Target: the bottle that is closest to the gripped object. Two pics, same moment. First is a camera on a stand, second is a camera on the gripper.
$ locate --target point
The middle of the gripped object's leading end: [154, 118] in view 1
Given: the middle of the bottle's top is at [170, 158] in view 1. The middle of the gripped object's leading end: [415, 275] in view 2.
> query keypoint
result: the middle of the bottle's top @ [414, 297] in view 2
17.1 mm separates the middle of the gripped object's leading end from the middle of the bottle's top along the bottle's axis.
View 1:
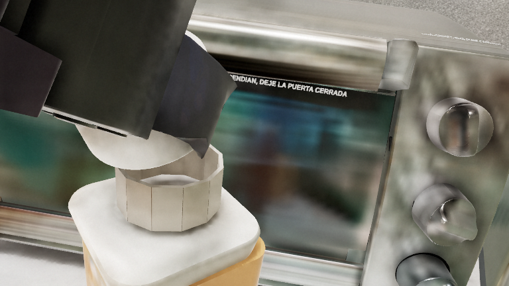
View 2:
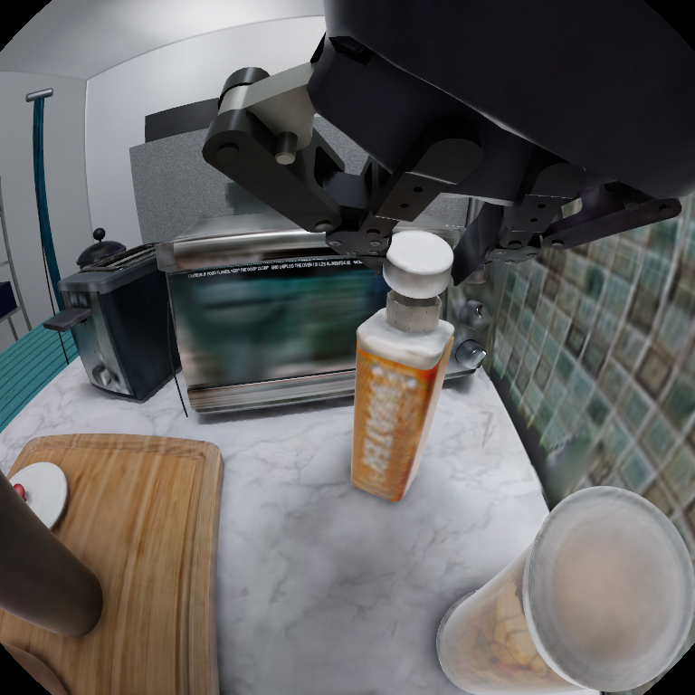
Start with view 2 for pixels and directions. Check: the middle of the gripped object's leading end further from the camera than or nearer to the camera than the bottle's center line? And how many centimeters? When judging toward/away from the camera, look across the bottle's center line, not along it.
nearer, 0.66 cm
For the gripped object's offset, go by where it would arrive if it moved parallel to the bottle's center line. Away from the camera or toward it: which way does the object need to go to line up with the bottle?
away
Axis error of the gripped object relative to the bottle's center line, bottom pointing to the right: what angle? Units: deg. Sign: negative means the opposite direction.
-3
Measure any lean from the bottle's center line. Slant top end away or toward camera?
away
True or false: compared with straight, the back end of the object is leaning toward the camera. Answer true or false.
true
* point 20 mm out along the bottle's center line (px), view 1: [172, 105]
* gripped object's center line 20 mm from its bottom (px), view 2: [420, 250]
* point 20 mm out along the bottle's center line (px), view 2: [418, 268]
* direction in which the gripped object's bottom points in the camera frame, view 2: [0.03, 0.56, 0.83]
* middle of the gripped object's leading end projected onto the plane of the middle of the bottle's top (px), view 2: [412, 300]
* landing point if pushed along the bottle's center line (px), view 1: [154, 164]
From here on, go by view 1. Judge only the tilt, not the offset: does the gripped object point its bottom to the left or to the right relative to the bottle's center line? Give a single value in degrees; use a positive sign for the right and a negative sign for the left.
17
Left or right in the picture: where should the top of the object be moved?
Right
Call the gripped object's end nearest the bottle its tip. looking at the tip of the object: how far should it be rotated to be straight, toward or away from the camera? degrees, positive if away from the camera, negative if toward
-20°
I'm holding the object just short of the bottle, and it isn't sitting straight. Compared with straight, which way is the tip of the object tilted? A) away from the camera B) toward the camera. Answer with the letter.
A
